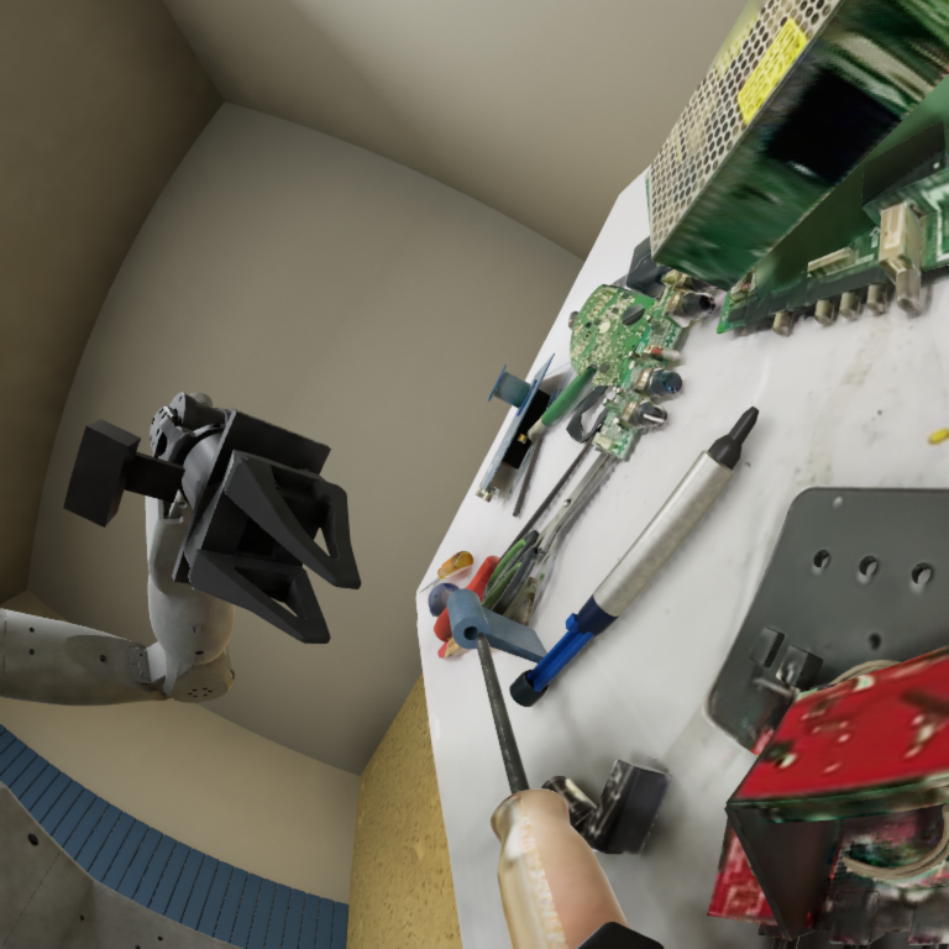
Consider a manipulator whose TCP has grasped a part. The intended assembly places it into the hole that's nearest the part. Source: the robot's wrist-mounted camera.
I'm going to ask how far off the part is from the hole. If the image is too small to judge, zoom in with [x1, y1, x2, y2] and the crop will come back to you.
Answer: [430, 580, 560, 710]
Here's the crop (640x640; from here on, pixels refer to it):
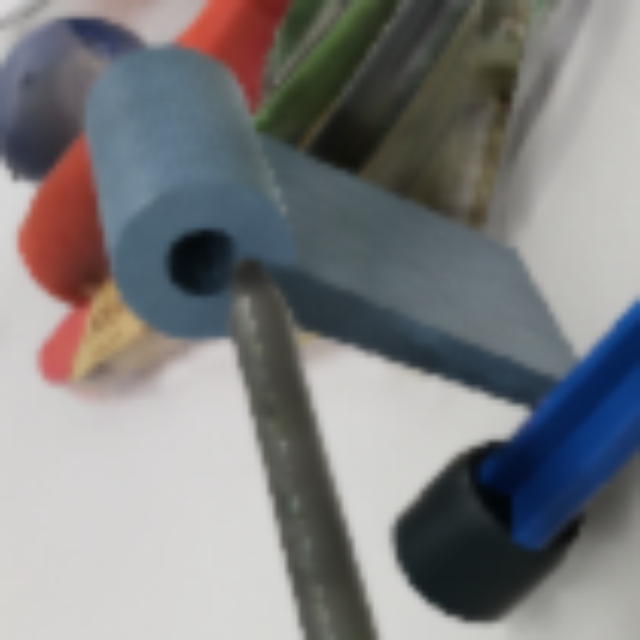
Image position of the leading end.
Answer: (246, 269)
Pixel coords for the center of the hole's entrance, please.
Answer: (204, 263)
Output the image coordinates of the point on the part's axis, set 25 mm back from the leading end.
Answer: (279, 380)
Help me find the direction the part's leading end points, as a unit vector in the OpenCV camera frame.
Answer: [-0.11, -0.12, 0.99]
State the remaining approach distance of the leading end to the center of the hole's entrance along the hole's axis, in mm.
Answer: 0 mm
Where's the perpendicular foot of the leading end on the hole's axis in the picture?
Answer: (205, 264)
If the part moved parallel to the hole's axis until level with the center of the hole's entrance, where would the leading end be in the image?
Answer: (246, 267)
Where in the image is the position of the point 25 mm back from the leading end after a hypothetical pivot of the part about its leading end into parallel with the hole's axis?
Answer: (282, 382)
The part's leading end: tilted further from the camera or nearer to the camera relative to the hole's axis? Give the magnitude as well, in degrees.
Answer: 1° further
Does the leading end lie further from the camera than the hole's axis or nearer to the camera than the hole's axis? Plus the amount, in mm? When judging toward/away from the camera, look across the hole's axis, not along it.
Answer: 2 mm further
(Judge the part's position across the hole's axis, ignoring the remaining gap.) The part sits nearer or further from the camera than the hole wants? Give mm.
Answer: Further, 2 mm.
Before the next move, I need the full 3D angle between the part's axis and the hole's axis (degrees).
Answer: 1
